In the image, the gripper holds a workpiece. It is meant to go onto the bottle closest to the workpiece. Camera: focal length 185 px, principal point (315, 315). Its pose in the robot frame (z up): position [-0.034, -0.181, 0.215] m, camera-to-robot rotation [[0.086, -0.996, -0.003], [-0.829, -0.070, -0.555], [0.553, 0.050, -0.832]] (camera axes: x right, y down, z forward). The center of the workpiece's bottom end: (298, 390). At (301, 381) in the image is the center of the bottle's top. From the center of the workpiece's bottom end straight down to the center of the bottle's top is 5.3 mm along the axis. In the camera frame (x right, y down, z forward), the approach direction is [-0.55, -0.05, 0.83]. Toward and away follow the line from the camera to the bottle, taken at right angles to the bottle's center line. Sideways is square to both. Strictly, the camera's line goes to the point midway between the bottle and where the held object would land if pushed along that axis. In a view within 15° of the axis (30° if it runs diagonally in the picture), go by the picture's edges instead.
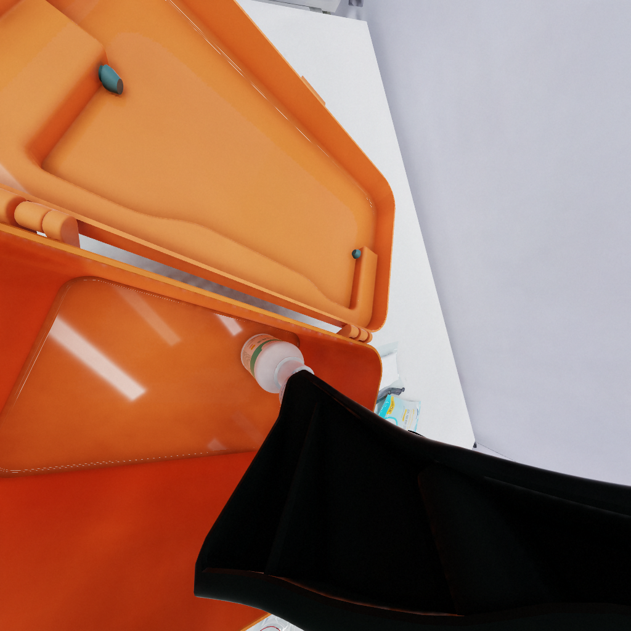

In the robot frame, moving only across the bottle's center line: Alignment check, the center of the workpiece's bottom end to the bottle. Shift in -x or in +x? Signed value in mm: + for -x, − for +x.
-3

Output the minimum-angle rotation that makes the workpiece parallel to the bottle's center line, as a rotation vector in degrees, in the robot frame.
[2, 4, 0]

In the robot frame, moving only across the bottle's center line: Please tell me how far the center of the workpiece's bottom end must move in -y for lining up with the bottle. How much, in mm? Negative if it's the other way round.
5

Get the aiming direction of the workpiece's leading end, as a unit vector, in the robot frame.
[0.07, -0.04, -1.00]

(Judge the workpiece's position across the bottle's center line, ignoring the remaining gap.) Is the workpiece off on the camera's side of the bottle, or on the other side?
the camera's side

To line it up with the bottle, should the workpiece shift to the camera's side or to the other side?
the other side

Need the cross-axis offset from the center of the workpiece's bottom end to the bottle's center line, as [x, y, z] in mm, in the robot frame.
[3.4, -5.2, 0.0]

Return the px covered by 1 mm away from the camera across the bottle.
1.1

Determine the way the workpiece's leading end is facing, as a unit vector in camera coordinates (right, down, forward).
[-0.51, -0.12, 0.85]

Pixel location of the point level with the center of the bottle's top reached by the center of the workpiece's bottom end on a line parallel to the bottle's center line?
(295, 387)
